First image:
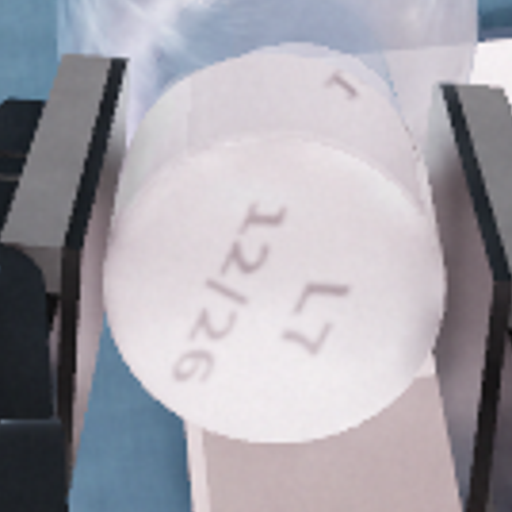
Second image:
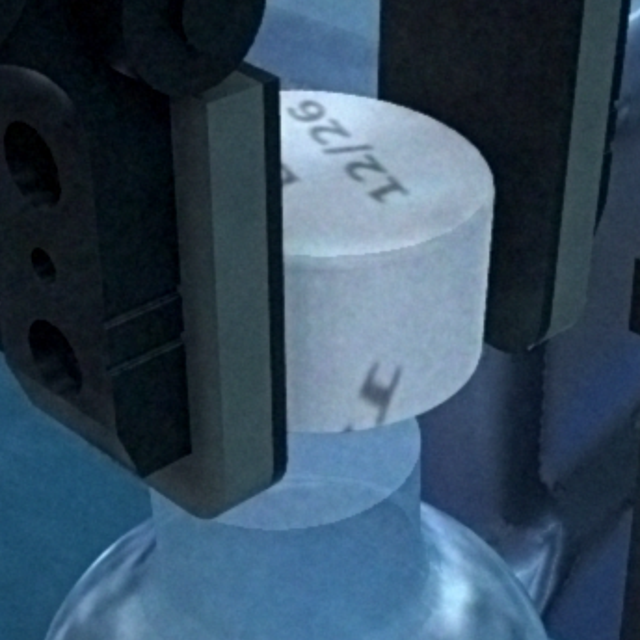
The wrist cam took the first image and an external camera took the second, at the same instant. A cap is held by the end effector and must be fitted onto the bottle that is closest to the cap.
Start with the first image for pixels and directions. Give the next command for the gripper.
Swing the cap's rear end 4 deg right, pivoting on its leading end. Move the cap 2.8 mm right and 1.2 mm away from the camera. Then push it straight on.
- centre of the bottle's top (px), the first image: (292, 152)
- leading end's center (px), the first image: (273, 199)
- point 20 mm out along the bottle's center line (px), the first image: (309, 256)
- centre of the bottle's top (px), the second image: (284, 440)
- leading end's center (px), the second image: (306, 336)
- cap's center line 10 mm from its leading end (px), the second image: (307, 238)
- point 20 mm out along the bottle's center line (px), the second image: (272, 258)
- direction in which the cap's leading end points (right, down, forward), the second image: [-0.09, 0.77, 0.63]
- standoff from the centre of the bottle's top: 10.7 mm
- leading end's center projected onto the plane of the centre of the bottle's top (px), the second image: (311, 429)
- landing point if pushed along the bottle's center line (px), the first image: (266, 147)

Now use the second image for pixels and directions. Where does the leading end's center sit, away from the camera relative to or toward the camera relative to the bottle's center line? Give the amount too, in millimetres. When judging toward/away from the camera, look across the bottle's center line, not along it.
1.5 mm away

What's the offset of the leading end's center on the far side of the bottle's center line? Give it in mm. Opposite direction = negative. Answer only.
1.5
